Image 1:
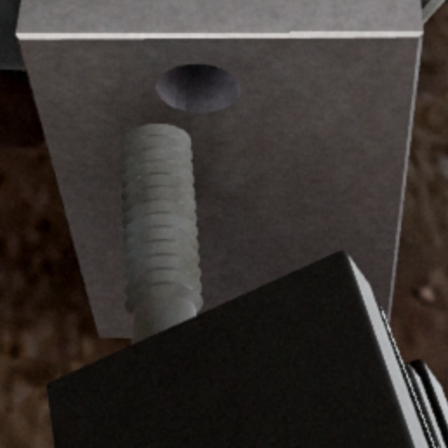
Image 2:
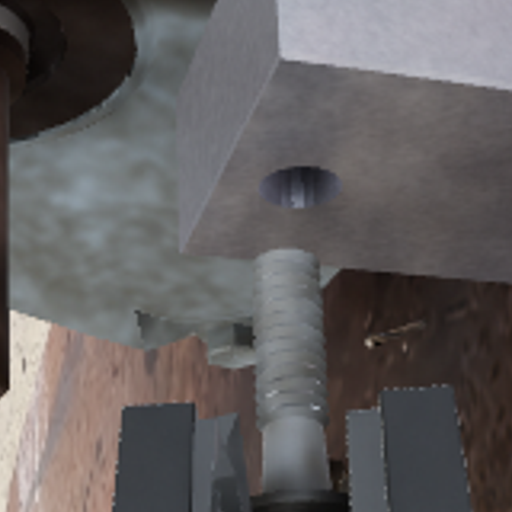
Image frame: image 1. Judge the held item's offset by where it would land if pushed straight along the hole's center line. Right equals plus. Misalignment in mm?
-4 mm

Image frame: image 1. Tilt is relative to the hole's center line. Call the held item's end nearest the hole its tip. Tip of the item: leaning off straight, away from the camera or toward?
Away

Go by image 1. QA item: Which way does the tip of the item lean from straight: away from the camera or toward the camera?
The tip leans 3° away from the camera.

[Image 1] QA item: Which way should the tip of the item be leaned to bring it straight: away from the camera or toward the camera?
The tip should be leaned 3° toward the camera.

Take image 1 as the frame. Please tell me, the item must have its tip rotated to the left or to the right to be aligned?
To the right.
